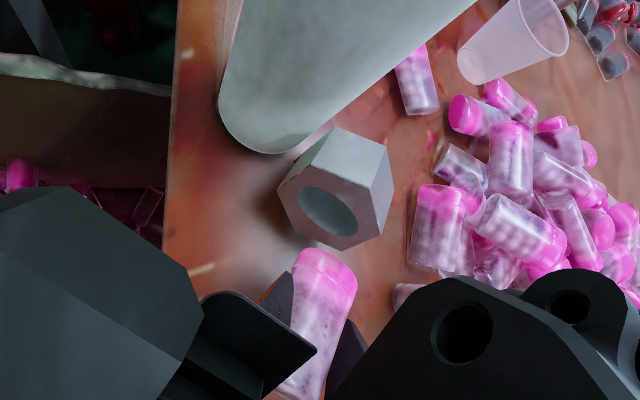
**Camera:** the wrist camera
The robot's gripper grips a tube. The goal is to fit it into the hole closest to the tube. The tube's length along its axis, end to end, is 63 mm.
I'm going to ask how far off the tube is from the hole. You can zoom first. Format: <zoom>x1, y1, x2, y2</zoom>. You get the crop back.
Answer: <zoom>160, 80, 480, 400</zoom>
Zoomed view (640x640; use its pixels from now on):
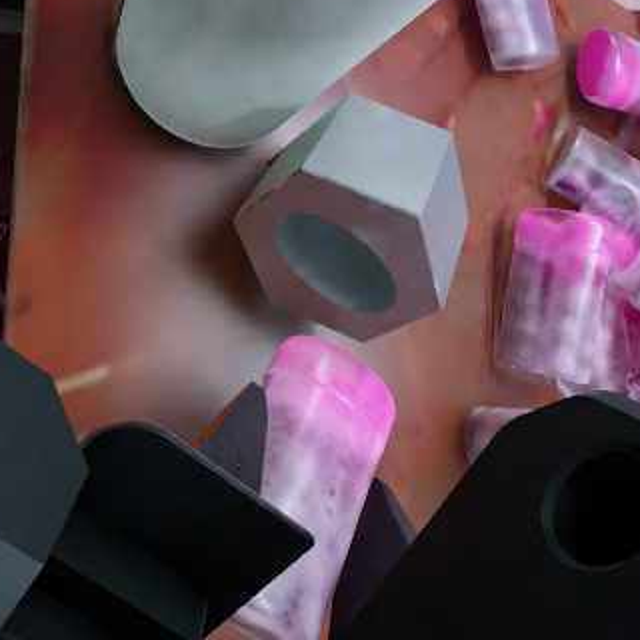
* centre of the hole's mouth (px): [335, 265]
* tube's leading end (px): [342, 370]
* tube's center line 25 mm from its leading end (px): [308, 452]
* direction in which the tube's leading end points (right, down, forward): [0.35, -0.65, 0.67]
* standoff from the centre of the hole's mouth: 19 mm
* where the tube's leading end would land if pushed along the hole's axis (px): [363, 319]
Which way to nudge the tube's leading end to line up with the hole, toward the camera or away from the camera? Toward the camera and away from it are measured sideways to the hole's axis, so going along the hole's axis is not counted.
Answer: toward
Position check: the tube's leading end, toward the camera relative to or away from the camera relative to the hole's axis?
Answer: away
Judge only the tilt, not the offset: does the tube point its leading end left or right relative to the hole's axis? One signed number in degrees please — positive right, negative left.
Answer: 0
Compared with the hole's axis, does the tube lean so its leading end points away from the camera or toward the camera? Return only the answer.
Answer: toward
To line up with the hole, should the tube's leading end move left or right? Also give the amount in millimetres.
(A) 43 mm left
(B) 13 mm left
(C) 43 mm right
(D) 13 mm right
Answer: B
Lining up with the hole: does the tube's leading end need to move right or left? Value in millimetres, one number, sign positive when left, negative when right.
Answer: 13
